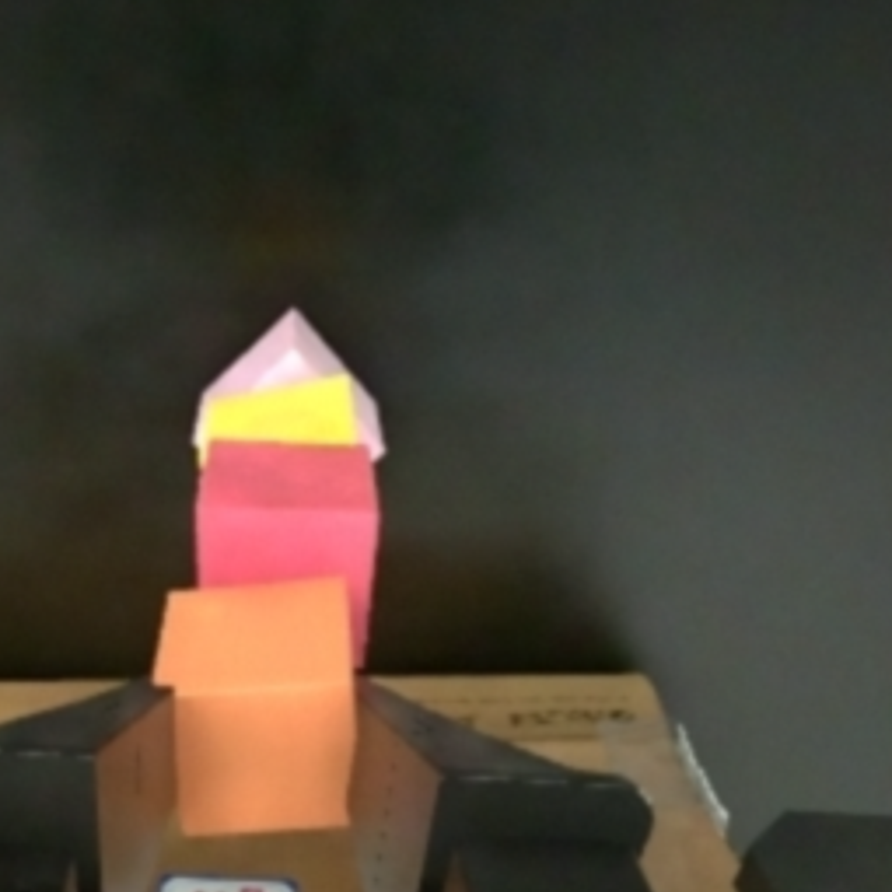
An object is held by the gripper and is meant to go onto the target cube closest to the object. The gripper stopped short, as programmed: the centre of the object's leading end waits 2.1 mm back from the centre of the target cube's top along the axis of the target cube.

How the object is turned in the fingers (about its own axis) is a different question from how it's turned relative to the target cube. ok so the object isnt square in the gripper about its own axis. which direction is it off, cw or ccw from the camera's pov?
ccw

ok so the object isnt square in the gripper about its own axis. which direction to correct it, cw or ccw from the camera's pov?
cw

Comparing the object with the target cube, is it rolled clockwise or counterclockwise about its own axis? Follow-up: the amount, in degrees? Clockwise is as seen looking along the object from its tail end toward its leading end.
Counterclockwise, 9°

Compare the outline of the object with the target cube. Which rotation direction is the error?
Counterclockwise

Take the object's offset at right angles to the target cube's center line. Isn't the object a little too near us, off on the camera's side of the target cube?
No

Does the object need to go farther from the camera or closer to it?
Closer to the camera, by 13.3 mm.

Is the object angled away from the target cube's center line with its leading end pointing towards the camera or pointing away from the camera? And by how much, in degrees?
Towards, 1°

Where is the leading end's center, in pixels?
[267, 653]

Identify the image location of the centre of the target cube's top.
[284, 593]

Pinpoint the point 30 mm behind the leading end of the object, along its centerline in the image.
[262, 747]

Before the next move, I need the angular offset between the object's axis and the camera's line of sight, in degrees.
35°

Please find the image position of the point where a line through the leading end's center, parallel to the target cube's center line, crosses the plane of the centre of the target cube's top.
[267, 648]

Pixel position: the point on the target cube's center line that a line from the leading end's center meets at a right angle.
[284, 599]

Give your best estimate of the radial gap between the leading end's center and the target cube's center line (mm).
13.6 mm
